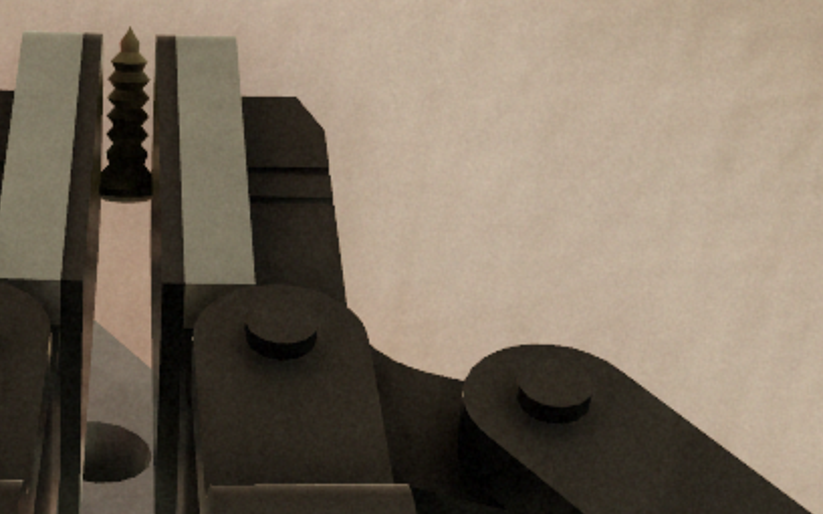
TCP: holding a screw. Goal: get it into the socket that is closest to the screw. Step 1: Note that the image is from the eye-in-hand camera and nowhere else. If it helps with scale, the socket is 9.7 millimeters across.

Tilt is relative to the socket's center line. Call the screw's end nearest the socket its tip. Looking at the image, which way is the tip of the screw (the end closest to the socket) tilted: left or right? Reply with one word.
right
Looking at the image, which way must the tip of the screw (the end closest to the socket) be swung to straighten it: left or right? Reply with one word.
left
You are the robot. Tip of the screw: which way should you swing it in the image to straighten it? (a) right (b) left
b
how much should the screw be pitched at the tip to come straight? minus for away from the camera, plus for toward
-15°
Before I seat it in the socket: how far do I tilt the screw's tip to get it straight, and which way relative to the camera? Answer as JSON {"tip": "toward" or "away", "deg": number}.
{"tip": "away", "deg": 15}
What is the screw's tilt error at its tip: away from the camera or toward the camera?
The tip is off by 15° toward the camera.
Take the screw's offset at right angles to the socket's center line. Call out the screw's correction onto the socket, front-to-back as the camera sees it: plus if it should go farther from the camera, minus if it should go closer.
-2.0 mm
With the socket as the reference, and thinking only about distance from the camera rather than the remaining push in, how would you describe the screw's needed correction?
Closer to the camera
